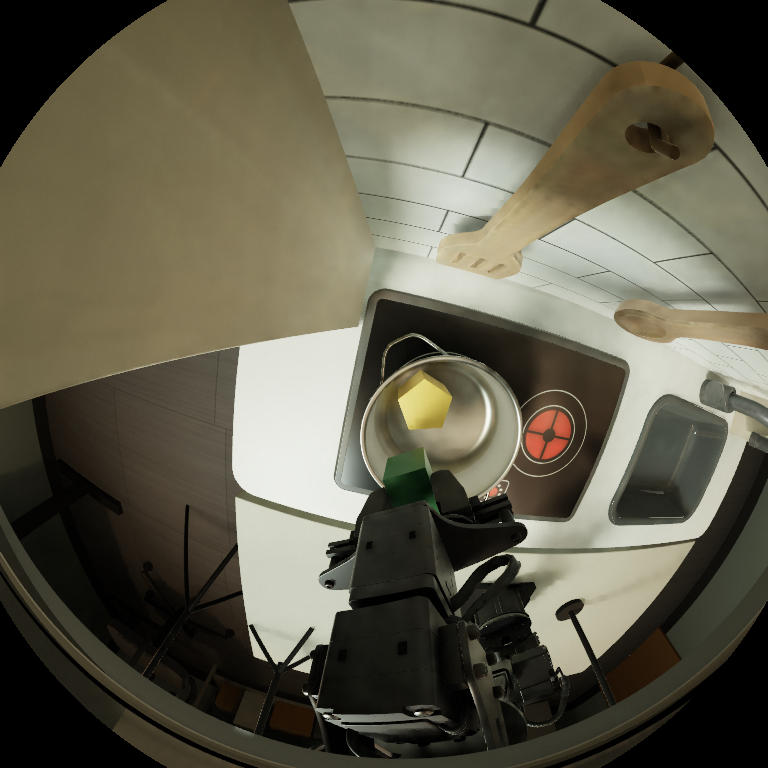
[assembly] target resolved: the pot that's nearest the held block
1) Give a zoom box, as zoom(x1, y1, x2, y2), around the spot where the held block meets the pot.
zoom(190, 260, 540, 610)
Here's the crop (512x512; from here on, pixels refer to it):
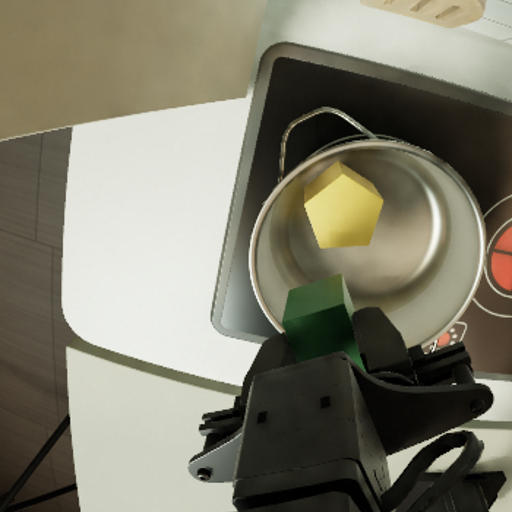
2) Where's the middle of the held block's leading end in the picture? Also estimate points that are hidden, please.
(328,317)
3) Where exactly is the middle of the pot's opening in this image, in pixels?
(372,263)
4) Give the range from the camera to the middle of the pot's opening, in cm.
21.9 cm
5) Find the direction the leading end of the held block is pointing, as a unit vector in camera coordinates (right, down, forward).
[0.09, -0.13, 0.99]
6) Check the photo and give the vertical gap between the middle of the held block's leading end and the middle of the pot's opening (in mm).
13.3 mm
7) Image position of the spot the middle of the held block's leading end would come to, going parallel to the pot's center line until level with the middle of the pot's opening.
(327,304)
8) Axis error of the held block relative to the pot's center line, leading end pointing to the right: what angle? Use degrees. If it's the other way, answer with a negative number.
+1
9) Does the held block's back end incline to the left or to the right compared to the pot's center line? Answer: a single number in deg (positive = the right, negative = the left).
-1
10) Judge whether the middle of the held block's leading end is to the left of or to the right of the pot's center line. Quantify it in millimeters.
Left, 25.7 mm
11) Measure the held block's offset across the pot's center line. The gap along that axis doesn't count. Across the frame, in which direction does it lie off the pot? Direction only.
left
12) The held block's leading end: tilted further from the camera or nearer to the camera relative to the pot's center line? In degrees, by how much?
Further, 5°
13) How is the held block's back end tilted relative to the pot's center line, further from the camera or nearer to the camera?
Nearer
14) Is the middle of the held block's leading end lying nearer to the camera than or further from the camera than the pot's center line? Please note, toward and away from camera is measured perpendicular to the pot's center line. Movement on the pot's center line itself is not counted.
Further
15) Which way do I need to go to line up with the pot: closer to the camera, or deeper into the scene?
Closer to the camera.
